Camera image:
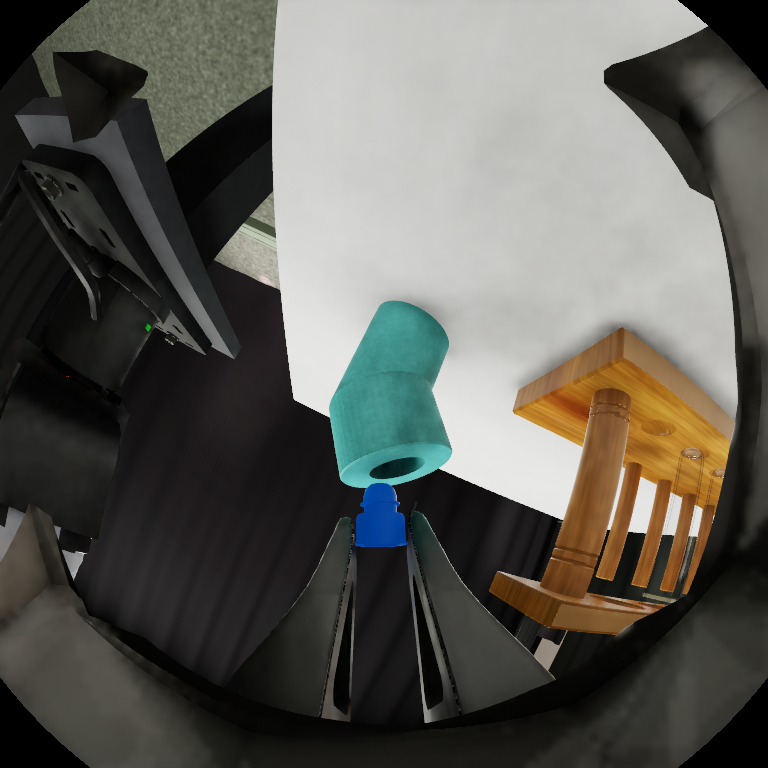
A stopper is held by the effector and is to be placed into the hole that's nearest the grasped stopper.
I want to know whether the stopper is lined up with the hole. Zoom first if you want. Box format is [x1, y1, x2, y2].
[270, 430, 450, 610]
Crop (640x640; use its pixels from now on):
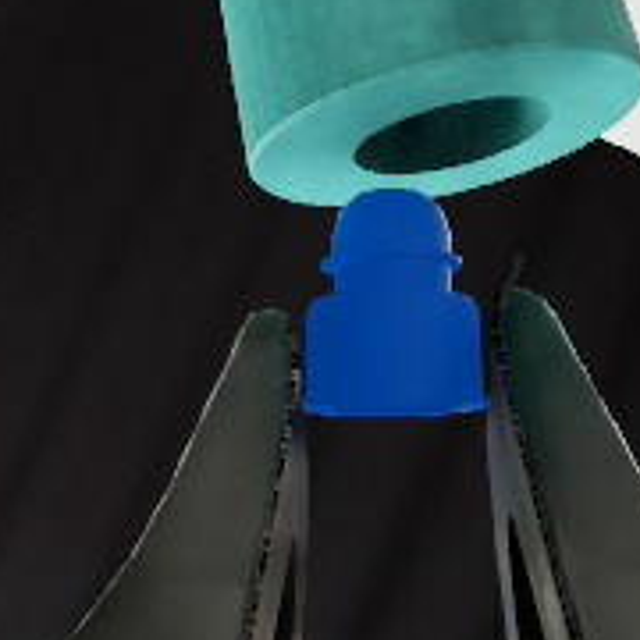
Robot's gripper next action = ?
Tilt the stopper's tail end 11° right, pivoting on its leading end. Move the stopper 7 mm right and 3 mm away from the camera. Then guide it straight in.
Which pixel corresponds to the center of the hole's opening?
(453, 138)
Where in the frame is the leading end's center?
(390, 197)
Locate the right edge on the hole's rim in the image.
(551, 113)
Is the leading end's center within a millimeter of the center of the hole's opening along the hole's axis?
No
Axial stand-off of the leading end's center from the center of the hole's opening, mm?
5 mm
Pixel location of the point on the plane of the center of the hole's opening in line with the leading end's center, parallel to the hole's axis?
(378, 145)
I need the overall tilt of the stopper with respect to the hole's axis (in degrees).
11°
